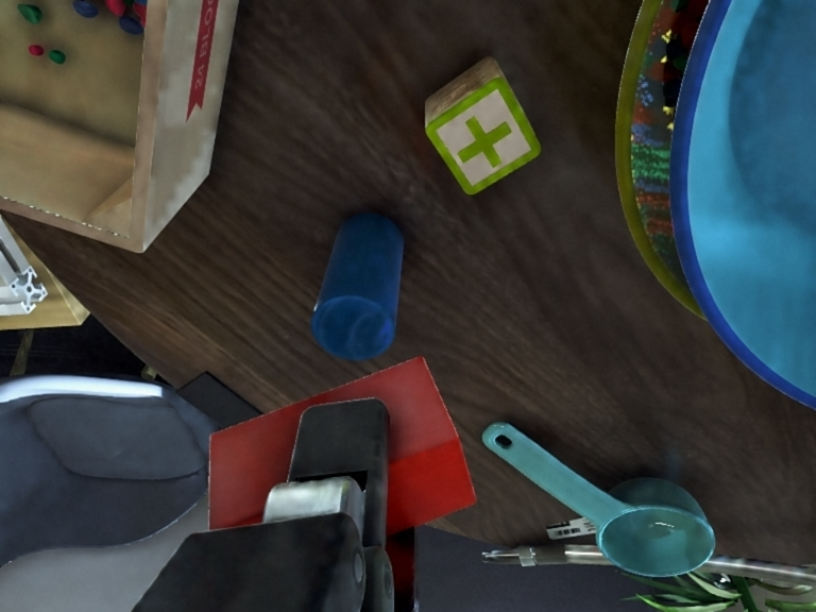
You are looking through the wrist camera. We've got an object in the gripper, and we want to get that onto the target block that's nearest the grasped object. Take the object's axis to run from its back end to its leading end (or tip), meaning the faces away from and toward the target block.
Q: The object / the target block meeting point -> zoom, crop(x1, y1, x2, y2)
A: crop(180, 260, 520, 600)
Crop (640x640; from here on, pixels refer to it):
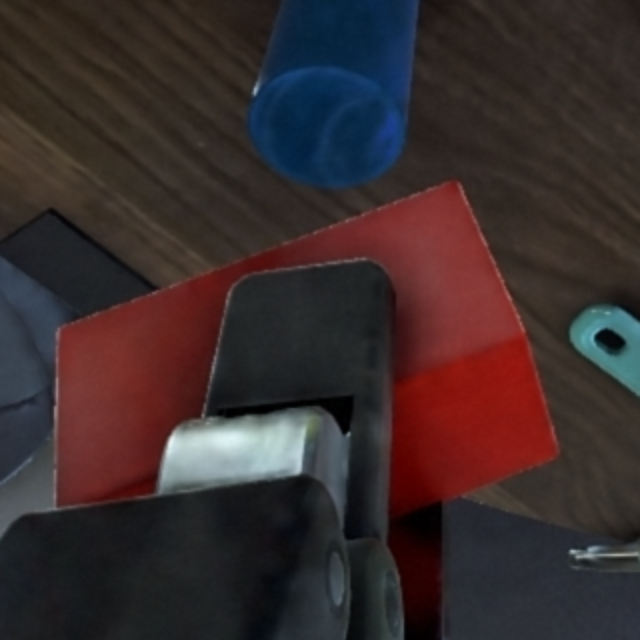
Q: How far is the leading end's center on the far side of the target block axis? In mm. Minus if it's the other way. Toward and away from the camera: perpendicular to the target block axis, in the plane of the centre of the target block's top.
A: -0.2
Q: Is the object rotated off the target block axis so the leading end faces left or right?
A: left
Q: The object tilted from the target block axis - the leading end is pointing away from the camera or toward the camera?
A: away
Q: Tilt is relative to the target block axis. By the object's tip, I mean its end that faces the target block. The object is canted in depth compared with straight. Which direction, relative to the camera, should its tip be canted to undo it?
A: Toward the camera
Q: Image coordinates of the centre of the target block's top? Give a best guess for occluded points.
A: [326, 130]
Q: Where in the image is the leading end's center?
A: [291, 312]
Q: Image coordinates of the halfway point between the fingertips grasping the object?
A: [345, 353]
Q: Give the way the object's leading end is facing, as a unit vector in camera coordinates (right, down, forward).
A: [-0.27, -0.57, 0.78]
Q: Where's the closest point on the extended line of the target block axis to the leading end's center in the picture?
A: [291, 313]
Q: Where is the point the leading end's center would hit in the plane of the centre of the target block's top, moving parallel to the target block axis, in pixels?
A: [326, 130]
